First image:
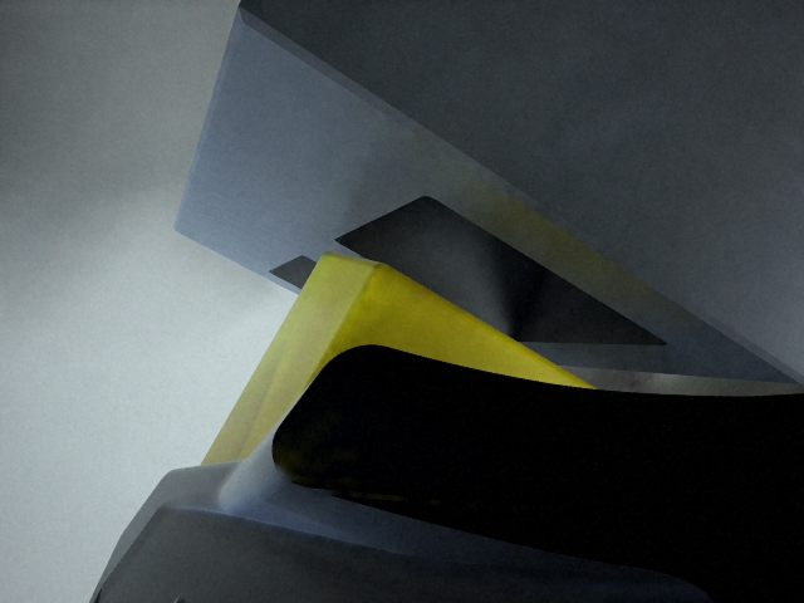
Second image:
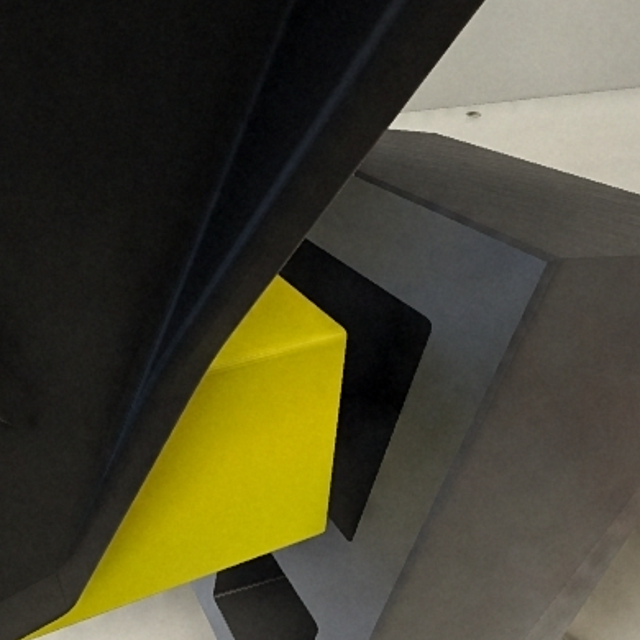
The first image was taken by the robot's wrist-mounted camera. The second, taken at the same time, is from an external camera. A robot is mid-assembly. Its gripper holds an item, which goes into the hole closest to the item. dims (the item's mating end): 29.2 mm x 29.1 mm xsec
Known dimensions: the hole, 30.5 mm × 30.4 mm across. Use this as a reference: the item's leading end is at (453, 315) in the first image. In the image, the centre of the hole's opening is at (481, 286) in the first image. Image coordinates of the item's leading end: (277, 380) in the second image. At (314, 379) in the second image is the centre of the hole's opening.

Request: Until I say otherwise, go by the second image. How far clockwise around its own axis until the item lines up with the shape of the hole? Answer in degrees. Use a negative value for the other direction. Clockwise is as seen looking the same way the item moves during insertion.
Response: 0
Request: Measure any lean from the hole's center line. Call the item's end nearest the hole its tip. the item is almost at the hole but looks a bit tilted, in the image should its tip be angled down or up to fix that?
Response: its tip should be angled down.
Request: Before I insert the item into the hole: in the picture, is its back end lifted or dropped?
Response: Dropped
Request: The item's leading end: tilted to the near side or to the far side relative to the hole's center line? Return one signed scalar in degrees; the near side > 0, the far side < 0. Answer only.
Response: 7
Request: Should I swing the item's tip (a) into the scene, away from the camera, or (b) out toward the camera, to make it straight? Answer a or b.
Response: a
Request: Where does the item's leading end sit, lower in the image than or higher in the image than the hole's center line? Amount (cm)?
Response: 0.05 cm higher
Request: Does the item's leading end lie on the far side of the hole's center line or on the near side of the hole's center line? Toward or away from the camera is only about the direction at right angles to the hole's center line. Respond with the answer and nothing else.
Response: Far side
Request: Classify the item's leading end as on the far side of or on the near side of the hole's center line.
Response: Far side
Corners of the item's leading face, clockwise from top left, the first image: (324, 248), (380, 259), (621, 401), (498, 349)
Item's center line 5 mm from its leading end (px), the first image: (432, 353)
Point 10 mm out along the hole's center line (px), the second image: (245, 388)
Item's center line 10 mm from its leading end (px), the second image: (204, 401)
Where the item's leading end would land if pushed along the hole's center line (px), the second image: (307, 376)
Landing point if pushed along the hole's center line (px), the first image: (469, 280)
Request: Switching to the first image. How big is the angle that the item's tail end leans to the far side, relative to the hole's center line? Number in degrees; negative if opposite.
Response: 9
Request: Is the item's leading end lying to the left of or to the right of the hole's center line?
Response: Left
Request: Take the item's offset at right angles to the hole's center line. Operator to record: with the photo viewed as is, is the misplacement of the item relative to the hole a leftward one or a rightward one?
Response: Leftward
